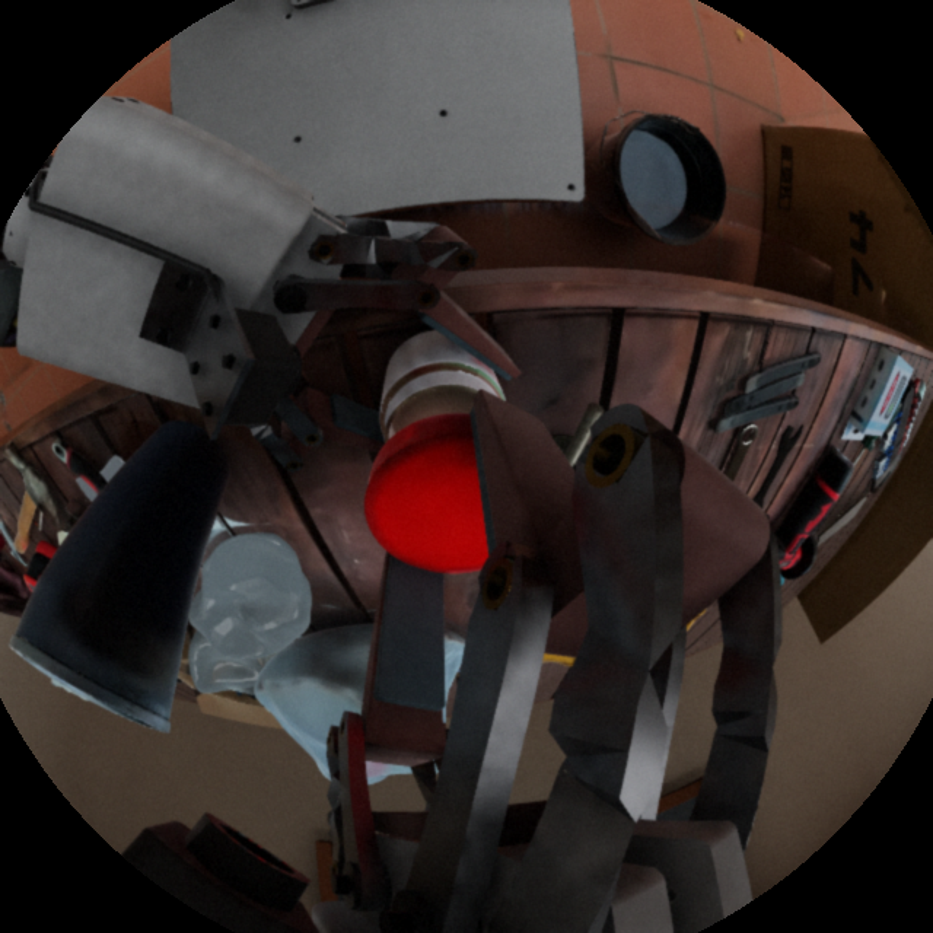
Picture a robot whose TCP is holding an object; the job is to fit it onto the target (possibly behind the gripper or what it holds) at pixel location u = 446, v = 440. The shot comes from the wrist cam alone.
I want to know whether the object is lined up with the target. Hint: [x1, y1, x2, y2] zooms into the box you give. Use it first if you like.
[310, 290, 600, 580]
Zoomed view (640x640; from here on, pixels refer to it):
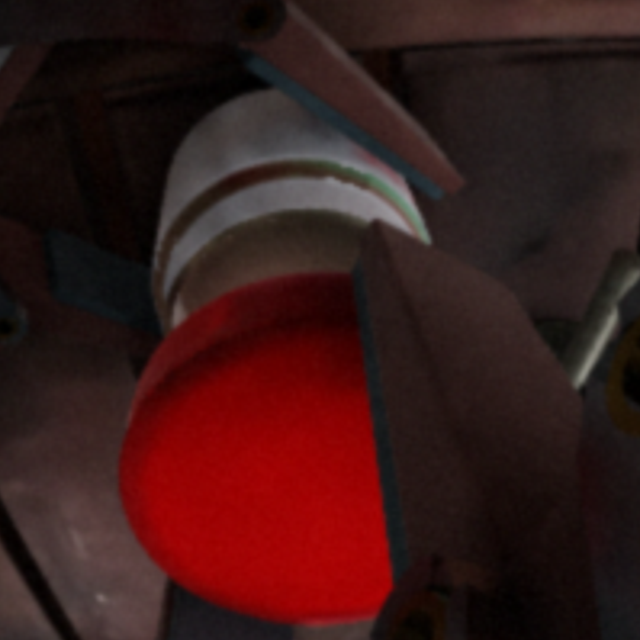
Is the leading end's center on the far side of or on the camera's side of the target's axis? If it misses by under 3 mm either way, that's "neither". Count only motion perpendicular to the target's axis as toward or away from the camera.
camera's side
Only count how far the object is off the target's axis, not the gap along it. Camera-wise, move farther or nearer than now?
Farther
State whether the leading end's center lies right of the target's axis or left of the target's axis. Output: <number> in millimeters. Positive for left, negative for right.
-1
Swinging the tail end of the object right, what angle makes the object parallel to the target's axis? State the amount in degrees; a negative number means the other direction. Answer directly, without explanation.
2.5
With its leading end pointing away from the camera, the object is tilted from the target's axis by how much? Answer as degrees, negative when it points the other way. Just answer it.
6.2
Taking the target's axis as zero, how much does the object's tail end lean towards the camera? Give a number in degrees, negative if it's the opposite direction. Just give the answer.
6.2
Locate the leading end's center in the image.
(319, 441)
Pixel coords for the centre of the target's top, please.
(300, 331)
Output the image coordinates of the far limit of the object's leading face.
(336, 569)
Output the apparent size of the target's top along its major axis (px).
273 px
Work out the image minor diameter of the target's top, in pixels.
220 px
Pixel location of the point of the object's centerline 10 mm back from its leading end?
(322, 485)
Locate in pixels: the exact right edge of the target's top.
(436, 313)
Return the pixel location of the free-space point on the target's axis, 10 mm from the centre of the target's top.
(304, 364)
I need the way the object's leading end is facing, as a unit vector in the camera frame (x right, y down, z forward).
[-0.07, -0.56, 0.83]
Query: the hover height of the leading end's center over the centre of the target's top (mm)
34 mm
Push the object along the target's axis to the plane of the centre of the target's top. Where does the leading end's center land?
(301, 311)
